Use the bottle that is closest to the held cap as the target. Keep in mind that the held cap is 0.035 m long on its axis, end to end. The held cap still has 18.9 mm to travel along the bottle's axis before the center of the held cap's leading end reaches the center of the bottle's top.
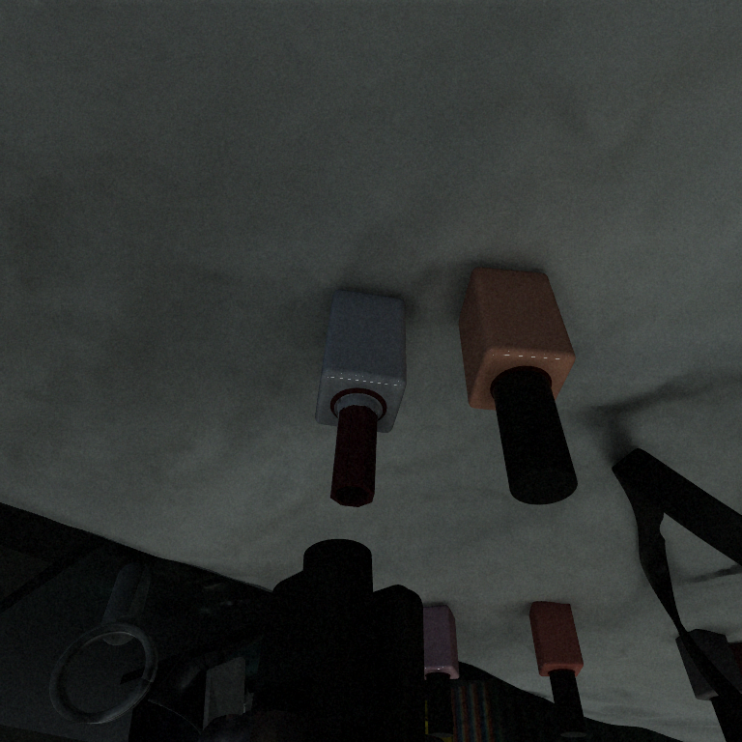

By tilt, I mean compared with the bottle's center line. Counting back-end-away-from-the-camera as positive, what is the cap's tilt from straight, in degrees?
-2 degrees
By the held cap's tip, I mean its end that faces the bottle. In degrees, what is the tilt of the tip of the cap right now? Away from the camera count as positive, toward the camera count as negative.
+2°
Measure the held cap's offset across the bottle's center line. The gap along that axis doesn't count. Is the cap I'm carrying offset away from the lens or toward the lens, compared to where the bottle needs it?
It's offset toward the lens.
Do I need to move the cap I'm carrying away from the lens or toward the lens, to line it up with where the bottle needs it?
I need to move it away from the lens.
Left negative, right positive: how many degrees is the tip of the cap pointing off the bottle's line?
-4°
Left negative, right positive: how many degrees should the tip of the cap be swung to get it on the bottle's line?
4°
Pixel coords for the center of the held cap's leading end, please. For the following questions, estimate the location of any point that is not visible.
(337, 555)
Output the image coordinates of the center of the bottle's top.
(352, 495)
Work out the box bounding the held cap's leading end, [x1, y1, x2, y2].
[303, 538, 371, 571]
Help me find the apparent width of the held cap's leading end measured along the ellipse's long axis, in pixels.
68
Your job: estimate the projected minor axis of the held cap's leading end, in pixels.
33
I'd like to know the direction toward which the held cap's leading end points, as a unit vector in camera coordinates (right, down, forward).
[-0.04, -0.69, 0.73]
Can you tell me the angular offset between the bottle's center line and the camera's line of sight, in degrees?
59
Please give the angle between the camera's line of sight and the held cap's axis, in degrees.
63
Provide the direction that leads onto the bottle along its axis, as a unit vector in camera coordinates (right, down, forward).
[0.04, -0.71, 0.71]
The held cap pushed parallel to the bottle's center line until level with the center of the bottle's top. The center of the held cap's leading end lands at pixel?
(343, 489)
